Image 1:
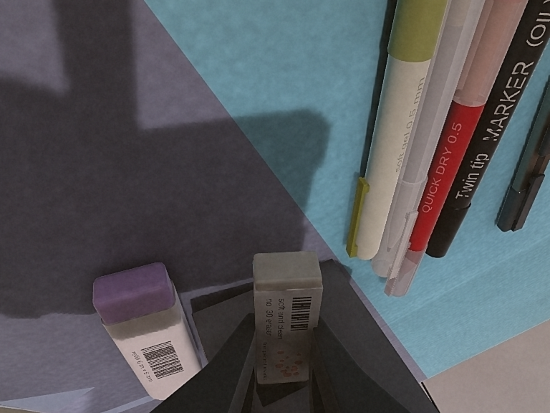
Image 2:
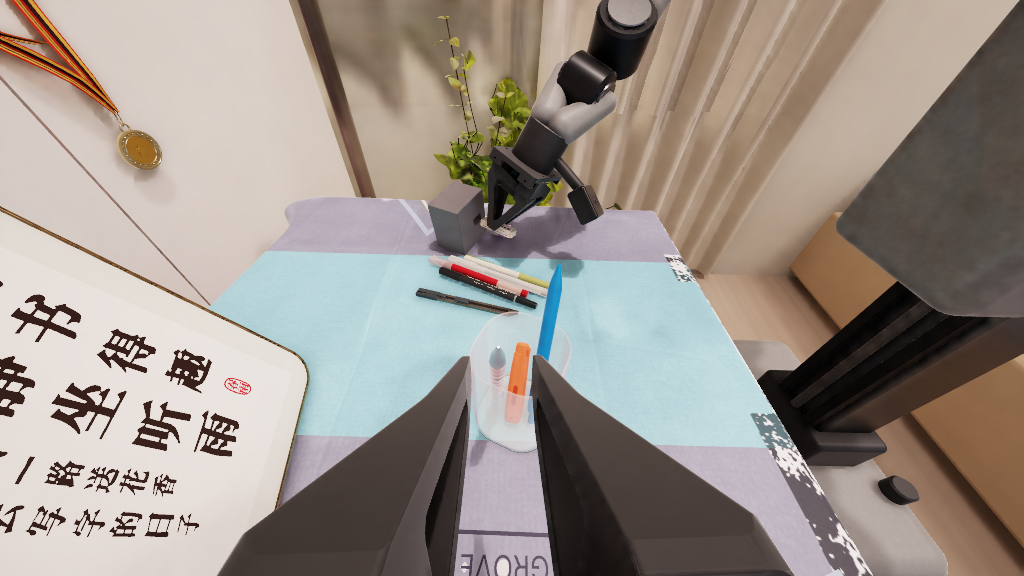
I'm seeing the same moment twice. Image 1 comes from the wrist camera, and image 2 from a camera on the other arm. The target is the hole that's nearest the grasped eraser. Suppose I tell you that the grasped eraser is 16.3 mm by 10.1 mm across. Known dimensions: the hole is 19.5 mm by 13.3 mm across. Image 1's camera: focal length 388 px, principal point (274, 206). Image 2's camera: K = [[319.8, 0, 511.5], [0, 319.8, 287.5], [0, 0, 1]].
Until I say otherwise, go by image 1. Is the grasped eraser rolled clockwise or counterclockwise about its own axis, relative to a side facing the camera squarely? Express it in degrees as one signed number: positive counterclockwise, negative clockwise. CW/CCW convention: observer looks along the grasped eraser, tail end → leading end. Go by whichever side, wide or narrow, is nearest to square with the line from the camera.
+8
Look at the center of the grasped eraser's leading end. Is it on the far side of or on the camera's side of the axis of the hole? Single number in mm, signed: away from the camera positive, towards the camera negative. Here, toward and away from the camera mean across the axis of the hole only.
-1.6
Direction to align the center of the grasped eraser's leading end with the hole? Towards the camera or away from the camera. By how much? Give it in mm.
Away, 1.6 mm
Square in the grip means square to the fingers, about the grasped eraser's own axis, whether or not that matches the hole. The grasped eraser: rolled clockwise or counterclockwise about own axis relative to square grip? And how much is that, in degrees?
Counterclockwise, 6°
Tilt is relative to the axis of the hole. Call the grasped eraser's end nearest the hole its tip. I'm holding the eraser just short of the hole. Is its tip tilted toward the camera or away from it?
Toward the camera.
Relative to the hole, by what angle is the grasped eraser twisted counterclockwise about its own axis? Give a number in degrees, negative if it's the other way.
-20
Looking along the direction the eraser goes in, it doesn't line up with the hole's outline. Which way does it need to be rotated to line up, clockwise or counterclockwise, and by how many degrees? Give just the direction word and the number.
counterclockwise 20
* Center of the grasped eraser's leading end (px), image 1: (281, 369)
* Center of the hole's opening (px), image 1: (281, 375)
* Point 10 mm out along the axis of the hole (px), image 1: (281, 364)
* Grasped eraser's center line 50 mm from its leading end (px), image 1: (287, 267)
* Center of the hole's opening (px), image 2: (477, 219)
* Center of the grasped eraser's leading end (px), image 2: (483, 220)
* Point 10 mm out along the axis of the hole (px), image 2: (483, 221)
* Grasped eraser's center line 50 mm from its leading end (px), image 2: (513, 233)
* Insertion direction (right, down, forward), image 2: [-0.88, -0.34, 0.32]
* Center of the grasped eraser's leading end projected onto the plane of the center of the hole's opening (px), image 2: (477, 218)
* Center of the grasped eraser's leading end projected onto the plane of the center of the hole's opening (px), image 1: (281, 380)
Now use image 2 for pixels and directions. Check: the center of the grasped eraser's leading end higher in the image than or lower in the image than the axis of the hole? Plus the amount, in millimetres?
Higher, 1.4 mm
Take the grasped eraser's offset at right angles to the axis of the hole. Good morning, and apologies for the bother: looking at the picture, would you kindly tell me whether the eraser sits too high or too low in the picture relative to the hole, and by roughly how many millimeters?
Too high, by 1.4 mm
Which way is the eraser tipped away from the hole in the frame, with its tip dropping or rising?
rising
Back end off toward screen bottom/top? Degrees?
Toward screen bottom, 5°
